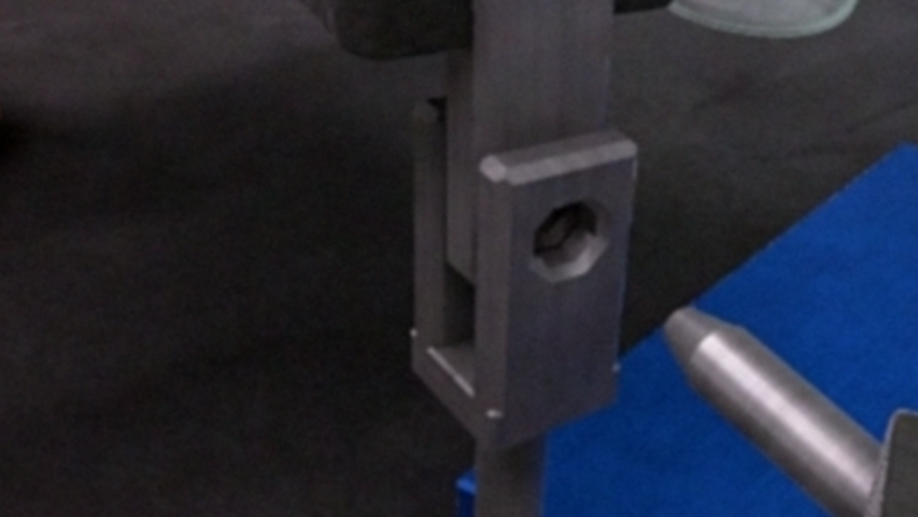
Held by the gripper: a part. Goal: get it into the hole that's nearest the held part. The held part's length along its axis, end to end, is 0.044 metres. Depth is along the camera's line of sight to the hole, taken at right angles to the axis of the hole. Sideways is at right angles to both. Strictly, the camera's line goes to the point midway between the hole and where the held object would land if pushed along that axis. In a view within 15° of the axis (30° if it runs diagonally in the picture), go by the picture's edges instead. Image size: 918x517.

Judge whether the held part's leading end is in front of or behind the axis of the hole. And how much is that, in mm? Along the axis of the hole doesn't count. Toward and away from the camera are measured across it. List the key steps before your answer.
Leading end at (677, 322), hole at (571, 239)
Gap along the axis ≈ 15.2 mm
Pushed straight in, it lands at (550, 212)
Its miss has a component of 33.3 px toward the viewer
Scale that way ≈ 9.68 px/mm
Offset = 33.3 / 9.68 = 3.4 mm
Final answer: In front, 3.4 mm
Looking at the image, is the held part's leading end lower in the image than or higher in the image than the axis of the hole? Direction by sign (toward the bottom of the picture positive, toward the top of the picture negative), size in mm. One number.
-0.5
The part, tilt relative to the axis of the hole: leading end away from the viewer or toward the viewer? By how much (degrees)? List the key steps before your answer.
If it were straight, the part would be seen about 53° from end-on
It's seen about 53° from end-on
Its back end leans 53 - 53 = 0°
Final answer: 0 deg
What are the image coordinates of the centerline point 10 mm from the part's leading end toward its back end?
(775, 408)
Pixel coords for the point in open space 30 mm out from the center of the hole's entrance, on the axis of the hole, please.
(841, 474)
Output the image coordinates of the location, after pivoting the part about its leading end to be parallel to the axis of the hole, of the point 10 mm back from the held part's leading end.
(775, 407)
